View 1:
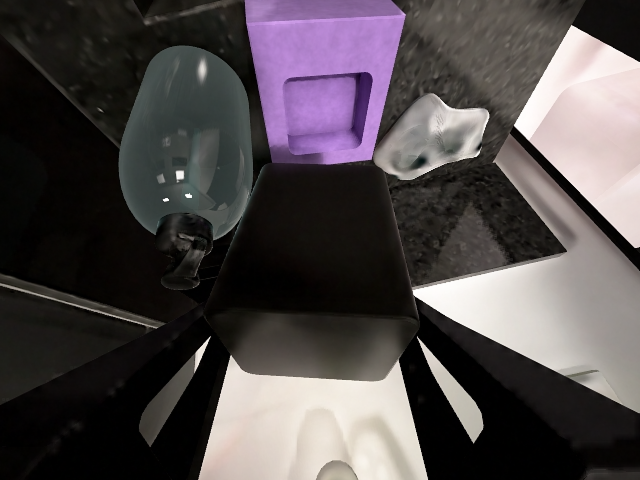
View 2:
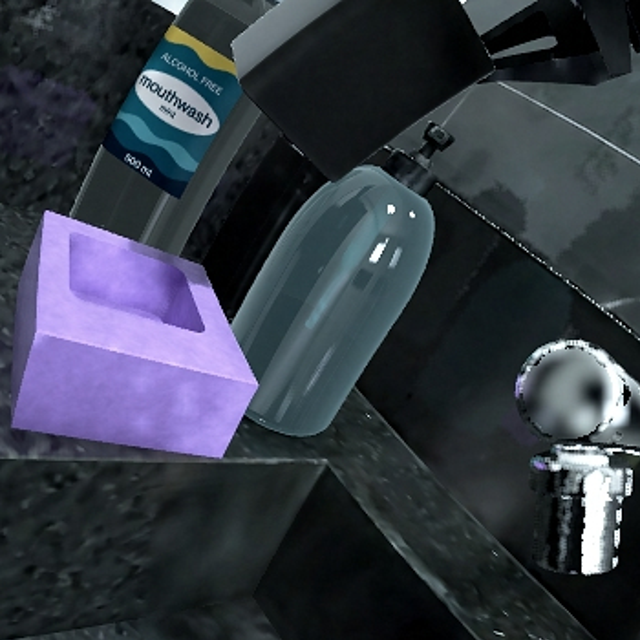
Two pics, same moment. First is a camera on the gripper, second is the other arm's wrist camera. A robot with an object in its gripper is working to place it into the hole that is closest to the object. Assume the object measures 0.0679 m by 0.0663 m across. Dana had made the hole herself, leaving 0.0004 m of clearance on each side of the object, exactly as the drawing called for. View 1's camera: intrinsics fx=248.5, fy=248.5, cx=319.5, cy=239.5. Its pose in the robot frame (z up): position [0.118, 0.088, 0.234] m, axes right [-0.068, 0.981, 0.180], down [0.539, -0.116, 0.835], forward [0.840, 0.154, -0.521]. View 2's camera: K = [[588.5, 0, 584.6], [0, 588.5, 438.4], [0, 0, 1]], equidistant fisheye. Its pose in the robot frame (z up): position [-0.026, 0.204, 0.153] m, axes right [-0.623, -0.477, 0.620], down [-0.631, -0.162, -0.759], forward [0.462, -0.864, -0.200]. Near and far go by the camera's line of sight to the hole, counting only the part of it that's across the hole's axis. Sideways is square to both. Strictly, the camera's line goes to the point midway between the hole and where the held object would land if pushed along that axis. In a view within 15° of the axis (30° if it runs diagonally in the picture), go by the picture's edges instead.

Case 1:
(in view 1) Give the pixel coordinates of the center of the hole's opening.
(327, 118)
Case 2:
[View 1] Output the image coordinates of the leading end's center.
(322, 212)
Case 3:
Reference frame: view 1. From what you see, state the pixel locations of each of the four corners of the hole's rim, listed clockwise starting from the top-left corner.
(281, 78), (374, 71), (360, 148), (289, 155)
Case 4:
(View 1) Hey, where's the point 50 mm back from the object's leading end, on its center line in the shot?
(317, 279)
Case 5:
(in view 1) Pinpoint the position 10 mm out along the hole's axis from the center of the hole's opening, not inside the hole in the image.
(329, 125)
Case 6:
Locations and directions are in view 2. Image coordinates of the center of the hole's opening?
(133, 280)
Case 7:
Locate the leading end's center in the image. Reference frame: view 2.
(280, 110)
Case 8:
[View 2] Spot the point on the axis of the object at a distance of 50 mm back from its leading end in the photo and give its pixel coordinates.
(372, 40)
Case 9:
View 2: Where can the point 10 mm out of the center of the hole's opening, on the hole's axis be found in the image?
(142, 261)
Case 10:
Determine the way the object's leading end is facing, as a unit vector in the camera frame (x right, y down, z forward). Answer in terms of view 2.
[-0.82, 0.57, 0.07]
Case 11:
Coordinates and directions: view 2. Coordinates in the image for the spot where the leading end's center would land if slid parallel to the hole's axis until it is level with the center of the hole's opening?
(173, 293)
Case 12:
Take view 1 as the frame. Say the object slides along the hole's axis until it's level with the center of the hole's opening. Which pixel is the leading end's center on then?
(300, 120)
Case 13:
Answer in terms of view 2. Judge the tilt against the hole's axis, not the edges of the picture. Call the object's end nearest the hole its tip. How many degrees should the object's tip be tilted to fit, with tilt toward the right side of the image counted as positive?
17°
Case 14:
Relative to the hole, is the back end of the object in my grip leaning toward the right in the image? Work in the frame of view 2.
Yes
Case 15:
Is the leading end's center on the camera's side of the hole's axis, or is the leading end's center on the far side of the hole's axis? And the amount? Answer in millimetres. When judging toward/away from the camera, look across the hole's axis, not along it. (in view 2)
far side, 7 mm
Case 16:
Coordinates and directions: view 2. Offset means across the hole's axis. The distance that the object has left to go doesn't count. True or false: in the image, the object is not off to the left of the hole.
True
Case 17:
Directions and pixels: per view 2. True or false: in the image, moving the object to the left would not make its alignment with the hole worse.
True
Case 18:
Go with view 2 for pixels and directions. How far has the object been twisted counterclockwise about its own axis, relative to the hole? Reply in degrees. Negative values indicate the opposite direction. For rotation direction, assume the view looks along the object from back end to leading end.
0
